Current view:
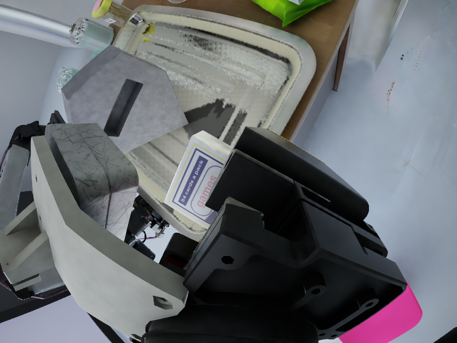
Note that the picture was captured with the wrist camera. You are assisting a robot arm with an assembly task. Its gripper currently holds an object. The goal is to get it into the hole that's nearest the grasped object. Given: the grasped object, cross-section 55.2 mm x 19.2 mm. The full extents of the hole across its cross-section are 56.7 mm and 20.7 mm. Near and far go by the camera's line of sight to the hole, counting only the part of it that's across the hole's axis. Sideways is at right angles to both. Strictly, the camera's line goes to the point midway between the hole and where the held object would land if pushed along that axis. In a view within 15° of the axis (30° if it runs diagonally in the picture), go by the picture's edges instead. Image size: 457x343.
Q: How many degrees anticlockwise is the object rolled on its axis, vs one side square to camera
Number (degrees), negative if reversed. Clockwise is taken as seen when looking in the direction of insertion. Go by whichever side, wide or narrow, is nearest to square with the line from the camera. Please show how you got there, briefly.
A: Across its leading end, its midline runs from [168, 197] to [197, 132]
Square to the camera, that would run from [161, 202] to [202, 133]
So it's rolled about 30° anticlockwise
=> 30
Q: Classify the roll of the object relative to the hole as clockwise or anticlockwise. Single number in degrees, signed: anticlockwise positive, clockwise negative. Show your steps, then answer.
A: Across its leading end, its midline runs from [168, 197] to [197, 132]
Matched to the hole, that would run from [166, 199] to [199, 131]
So it's rolled about 8° anticlockwise
=> 8
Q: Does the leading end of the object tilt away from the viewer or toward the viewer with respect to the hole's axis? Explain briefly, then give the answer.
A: If it were straight, the object would be seen about 62° from end-on
It's seen about 77° from end-on
Its back end leans 77 - 62 = 15° away from the viewer, so its leading end points toward the viewer
=> toward
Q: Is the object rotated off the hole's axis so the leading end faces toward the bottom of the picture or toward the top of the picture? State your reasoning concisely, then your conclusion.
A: Leading end at [181, 167]
20 mm back along its center line: [206, 182]
If it were straight, that would be at [201, 186]
The difference has a component of 6.0 px toward the top of the picture
At about 1.52 px/mm, that's 6.0 / 1.52 = 3.9 mm
Its back end leans asin(3.9 / 20) = 11° that way, so its leading end points toward the bottom of the picture
=> down
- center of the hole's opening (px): [121, 109]
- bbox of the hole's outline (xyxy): [101, 78, 143, 136]
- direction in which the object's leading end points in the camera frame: [-0.86, -0.50, 0.02]
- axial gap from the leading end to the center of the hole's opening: 86.2 mm
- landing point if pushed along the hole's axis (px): [121, 109]
